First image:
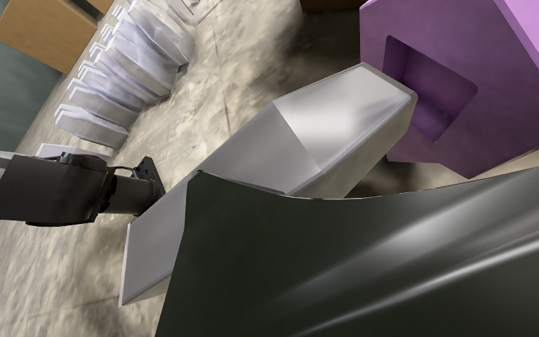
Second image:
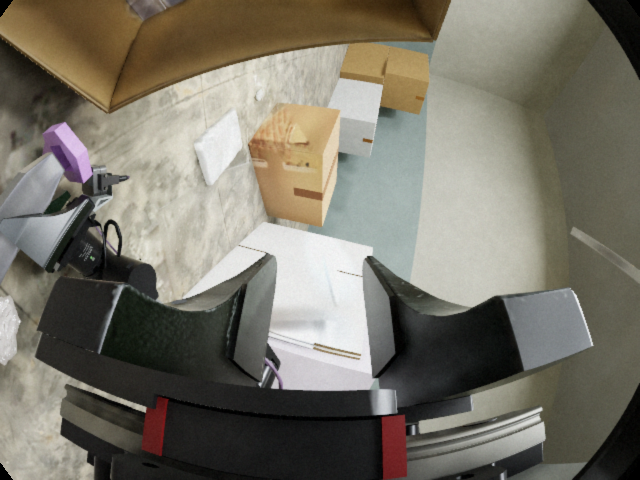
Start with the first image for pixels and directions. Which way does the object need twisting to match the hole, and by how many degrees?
Clockwise, 2°

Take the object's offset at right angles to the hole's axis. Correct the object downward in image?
Yes

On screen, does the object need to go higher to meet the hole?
No

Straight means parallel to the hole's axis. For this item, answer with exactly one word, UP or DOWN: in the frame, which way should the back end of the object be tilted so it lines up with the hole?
UP
